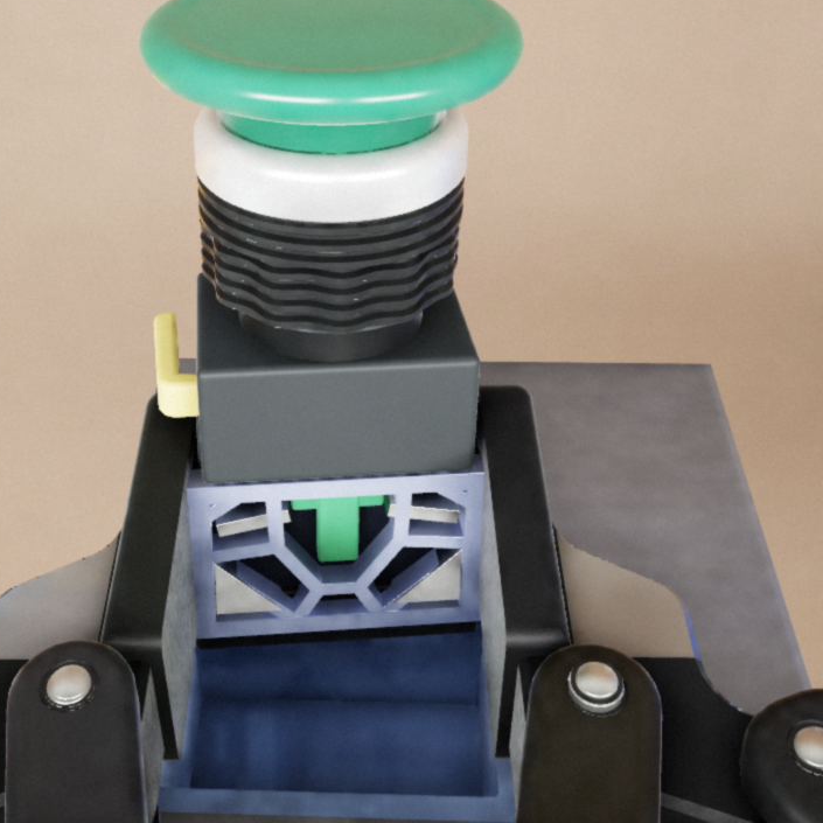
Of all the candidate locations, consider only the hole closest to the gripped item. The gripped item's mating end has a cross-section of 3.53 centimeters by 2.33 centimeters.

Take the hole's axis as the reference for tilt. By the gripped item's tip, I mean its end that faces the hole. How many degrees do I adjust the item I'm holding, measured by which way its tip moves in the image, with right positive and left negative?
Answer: 2°

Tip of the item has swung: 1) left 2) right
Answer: 1

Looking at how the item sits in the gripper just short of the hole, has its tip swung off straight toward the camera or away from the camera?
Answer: Its tip has swung 8° toward the camera.

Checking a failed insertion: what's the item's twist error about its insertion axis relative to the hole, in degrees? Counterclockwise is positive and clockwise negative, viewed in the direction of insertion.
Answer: 8°

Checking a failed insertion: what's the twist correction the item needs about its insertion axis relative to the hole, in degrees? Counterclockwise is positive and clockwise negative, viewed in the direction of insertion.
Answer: -8°

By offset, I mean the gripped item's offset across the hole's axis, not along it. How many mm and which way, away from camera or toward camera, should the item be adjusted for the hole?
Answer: 9.4 mm toward the camera.

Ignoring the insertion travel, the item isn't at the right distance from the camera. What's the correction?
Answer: Bring it closer to the camera.

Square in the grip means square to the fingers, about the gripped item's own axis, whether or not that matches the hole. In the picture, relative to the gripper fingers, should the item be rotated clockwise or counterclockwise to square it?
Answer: It should be rotated clockwise.
